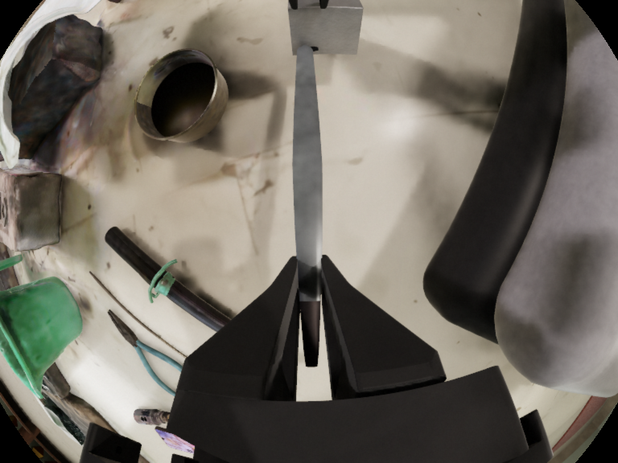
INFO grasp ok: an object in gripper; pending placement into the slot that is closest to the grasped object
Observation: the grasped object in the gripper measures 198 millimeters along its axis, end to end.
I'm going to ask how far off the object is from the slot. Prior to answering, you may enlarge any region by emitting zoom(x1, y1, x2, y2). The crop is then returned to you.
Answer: zoom(260, 0, 360, 100)
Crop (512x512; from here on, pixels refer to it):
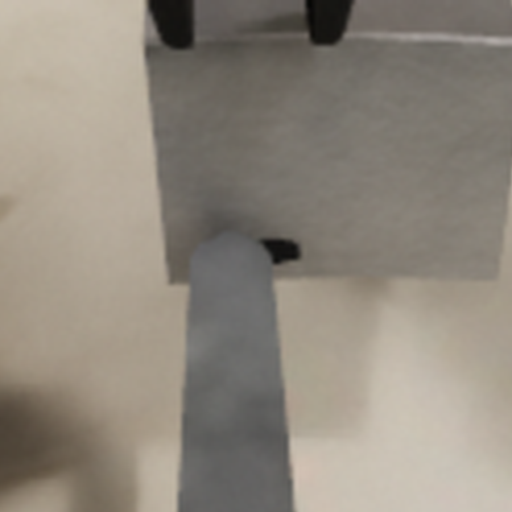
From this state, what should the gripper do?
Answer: Tilt the object's back end 2 deg closer to the camera, pivoting on its leading end. Move the object 3.6 mm right and 2.9 mm farther from the camera. Then push it straight in.
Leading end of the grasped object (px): [230, 241]
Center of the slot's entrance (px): [256, 252]
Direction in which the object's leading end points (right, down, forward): [-0.02, -0.98, 0.19]
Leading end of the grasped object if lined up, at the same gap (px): [256, 255]
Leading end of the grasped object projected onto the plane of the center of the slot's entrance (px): [230, 237]
